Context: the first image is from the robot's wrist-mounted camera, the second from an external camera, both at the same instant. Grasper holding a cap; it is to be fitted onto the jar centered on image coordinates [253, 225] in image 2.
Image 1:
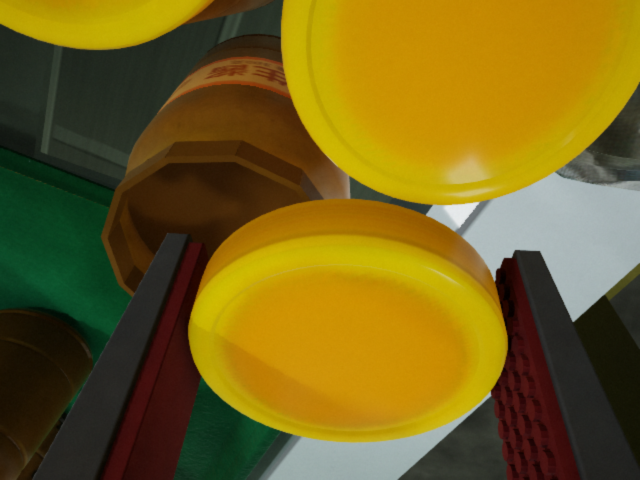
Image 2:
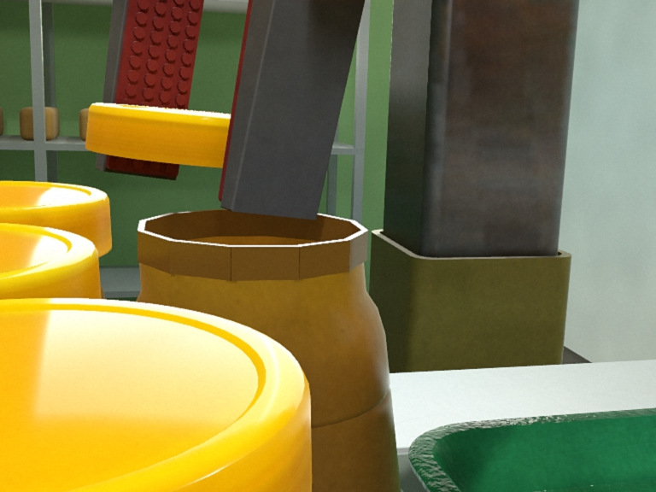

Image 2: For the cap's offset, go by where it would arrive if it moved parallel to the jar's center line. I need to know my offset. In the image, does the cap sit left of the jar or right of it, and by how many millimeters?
Left of it, 11.3 mm
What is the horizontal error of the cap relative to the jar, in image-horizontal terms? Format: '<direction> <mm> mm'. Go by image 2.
left 11.3 mm
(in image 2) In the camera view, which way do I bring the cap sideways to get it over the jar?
To the right
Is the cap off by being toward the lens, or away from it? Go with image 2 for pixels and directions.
Away from the lens, 25.4 mm.
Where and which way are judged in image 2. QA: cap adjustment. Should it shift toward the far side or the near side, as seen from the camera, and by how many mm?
Near side, 25.4 mm
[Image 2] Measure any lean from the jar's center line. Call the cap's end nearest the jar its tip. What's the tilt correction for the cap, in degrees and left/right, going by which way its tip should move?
4° right
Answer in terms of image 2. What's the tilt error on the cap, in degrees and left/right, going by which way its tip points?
4° left
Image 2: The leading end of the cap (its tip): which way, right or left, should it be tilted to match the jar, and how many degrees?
Right, 4°
